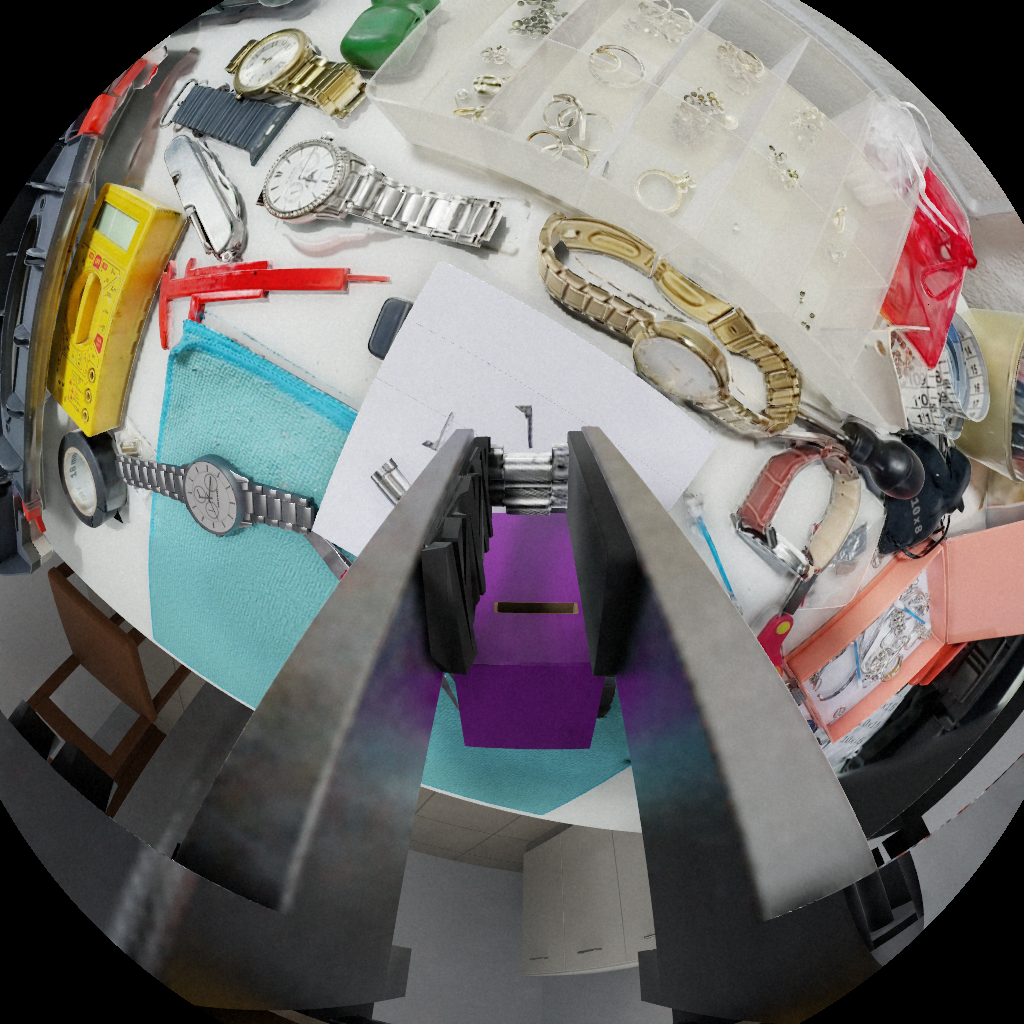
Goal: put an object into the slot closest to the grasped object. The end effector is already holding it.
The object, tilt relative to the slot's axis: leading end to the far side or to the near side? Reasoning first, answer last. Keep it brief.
Leading end at [528, 513]
10 mm back along its center line: [528, 471]
If it were straight, that would be at [529, 469]
The difference has a component of 1.4 px to the near side
At about 1.41 px/mm, that's 1.4 / 1.41 = 1.0 mm
Its tail end leans asin(1.0 / 10) = 6° that way, so its leading end points to the far side
Answer: far side
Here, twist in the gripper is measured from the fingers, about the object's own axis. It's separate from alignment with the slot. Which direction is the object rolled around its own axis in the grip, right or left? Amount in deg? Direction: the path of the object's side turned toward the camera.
1 deg left
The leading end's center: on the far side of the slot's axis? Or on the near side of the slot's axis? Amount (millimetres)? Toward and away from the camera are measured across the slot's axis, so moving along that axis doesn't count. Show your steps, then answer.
Leading end at [528, 513], slot at [536, 607]
Gap along the axis ≈ 24.0 mm
Pushed straight in, it lands at [527, 603]
Its miss has a component of 4.5 px to the far side
Scale that way ≈ 2.4 px/mm
Offset = 4.5 / 2.4 = 1.9 mm
Answer: 1.9 mm to the far side
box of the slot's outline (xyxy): [496, 602, 575, 613]
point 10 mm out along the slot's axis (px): [537, 573]
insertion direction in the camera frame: [0.01, 0.92, 0.39]
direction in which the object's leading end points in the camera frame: [0.03, 0.88, 0.48]
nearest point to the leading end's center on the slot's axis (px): [538, 517]
